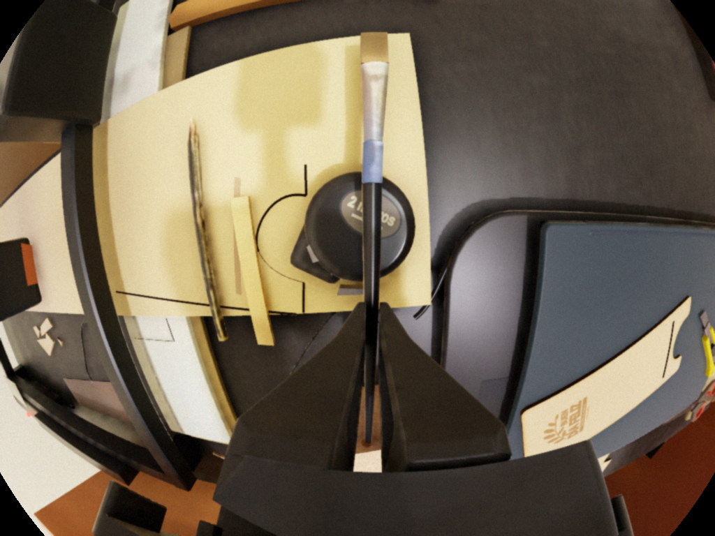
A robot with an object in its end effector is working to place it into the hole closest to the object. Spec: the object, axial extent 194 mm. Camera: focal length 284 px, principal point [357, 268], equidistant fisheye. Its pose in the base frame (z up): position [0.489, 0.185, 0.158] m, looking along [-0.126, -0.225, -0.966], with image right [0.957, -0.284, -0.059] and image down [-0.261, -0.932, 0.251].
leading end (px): [368, 441]
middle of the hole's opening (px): [367, 442]
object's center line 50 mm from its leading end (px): [371, 365]
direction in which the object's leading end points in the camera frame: [-0.01, 0.98, 0.21]
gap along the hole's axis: 1 mm
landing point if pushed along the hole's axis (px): [368, 442]
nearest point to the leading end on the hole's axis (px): [367, 441]
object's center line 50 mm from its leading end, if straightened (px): [371, 367]

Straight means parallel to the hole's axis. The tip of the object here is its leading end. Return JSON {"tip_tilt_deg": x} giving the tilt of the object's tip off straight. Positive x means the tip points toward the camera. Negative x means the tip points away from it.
{"tip_tilt_deg": 2.3}

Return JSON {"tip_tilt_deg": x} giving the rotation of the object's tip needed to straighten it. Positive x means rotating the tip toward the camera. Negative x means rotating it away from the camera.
{"tip_tilt_deg": -2.3}

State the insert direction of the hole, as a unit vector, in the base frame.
[-0.29, -0.96, 0.00]

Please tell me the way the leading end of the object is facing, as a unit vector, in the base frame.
[-0.29, -0.96, 0.04]

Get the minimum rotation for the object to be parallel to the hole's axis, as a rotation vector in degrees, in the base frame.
[2, -1, 0]
